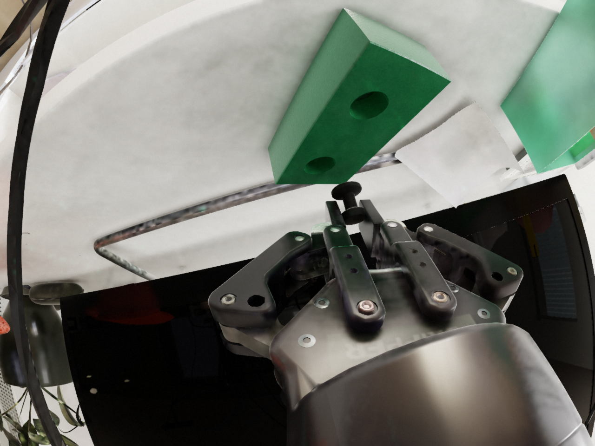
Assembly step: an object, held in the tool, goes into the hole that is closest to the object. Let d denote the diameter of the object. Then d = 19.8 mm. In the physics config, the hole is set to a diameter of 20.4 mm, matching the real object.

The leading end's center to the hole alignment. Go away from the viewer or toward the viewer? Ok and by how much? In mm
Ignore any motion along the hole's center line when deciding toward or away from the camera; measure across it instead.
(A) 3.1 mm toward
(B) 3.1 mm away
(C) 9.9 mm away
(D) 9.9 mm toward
D

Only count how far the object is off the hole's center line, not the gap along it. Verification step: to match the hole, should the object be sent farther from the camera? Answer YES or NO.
NO

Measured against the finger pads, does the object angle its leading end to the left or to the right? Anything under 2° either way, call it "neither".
Left

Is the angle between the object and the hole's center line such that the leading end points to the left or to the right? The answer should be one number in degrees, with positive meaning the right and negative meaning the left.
1

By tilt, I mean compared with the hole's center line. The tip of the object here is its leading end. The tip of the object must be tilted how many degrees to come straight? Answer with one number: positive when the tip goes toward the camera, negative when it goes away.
+4°

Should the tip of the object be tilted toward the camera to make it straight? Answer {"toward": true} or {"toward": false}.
{"toward": true}
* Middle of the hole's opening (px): (320, 165)
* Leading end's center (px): (345, 188)
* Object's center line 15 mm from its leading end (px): (352, 209)
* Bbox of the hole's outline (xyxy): [304, 156, 335, 174]
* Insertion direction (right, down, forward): [-0.21, -0.93, 0.31]
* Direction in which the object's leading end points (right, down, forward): [-0.18, -0.91, 0.37]
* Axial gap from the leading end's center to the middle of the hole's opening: 16.1 mm
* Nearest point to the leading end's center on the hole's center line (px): (326, 188)
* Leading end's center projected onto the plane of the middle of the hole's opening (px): (338, 167)
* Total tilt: 4°
